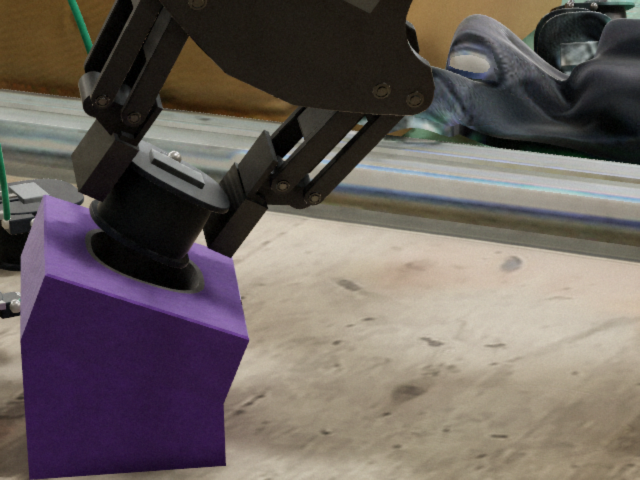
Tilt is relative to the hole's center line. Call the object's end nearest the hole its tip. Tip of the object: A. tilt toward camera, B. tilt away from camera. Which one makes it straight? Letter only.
B

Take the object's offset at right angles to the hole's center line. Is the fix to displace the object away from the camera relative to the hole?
No

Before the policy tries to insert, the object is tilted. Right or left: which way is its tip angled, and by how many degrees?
Left, 9 degrees

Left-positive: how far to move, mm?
-4.4 mm

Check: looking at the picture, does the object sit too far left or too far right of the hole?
Too far left

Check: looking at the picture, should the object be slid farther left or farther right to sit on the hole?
Farther right
